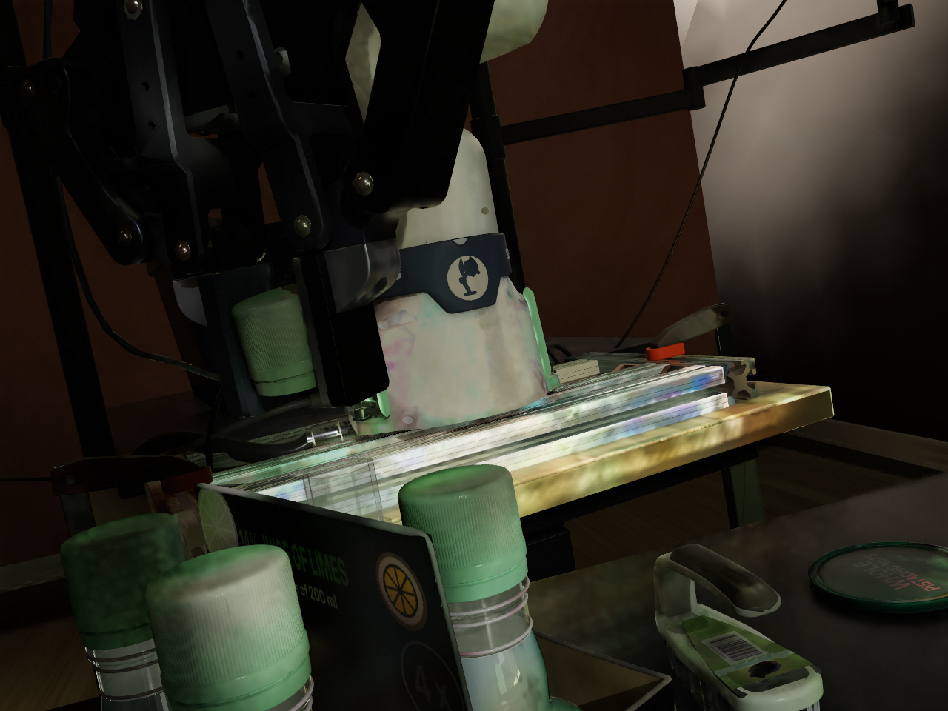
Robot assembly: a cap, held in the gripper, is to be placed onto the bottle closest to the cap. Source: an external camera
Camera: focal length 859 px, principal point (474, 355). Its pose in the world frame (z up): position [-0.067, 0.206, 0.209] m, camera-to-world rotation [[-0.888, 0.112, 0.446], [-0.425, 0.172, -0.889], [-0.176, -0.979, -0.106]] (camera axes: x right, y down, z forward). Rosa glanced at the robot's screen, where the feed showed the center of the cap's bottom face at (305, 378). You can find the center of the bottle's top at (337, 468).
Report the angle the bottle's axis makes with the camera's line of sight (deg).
78°
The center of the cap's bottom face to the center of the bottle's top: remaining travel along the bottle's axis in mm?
26.8 mm
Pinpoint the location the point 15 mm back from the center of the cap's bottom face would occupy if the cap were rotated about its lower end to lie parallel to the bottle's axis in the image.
(293, 321)
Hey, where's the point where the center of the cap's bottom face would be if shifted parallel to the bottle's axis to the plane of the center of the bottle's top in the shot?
(325, 477)
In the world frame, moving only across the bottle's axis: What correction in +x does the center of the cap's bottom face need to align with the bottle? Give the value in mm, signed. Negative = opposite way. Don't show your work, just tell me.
2.1
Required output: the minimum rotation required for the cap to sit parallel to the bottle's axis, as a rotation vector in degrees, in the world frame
[10, 1, 0]
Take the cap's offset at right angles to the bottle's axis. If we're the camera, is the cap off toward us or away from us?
toward us
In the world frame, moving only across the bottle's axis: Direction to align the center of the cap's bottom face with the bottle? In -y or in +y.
-y
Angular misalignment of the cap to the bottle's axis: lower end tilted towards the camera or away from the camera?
Away
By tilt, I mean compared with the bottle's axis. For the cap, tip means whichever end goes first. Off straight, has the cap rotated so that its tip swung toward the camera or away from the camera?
Away from the camera
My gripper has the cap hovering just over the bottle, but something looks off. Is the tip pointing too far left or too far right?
Too far right.
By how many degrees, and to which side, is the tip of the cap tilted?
6° to the right
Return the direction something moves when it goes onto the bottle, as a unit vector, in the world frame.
[0.00, 0.00, -1.00]
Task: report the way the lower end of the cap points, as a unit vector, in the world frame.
[0.01, -0.18, -0.98]
